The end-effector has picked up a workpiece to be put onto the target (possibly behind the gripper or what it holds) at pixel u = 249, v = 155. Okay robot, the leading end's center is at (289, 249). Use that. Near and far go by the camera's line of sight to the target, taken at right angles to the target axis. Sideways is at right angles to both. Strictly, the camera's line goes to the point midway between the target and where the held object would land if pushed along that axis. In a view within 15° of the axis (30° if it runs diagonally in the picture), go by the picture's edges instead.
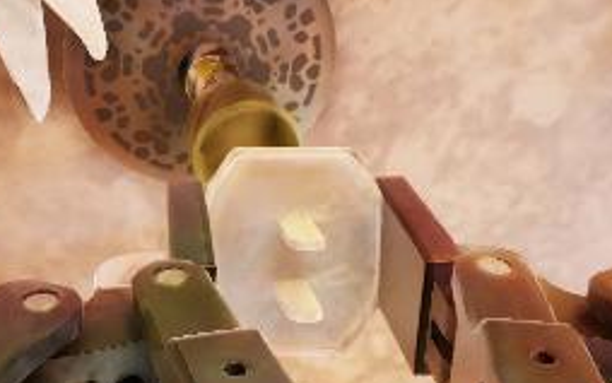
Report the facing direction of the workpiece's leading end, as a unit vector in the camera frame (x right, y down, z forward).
[-0.07, -0.17, 0.98]
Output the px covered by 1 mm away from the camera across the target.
3.6
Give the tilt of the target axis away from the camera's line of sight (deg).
25
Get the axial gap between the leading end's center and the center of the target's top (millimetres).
60
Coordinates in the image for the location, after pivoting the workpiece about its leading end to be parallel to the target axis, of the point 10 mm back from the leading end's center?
(302, 276)
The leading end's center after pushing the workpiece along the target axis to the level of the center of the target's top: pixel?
(233, 135)
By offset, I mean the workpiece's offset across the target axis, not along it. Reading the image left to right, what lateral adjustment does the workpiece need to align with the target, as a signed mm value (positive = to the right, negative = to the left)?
+1 mm
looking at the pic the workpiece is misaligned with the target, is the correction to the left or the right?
to the right
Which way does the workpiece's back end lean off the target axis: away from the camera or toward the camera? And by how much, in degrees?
13° toward
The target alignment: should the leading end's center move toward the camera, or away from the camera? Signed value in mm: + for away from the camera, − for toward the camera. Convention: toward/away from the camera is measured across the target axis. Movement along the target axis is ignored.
7
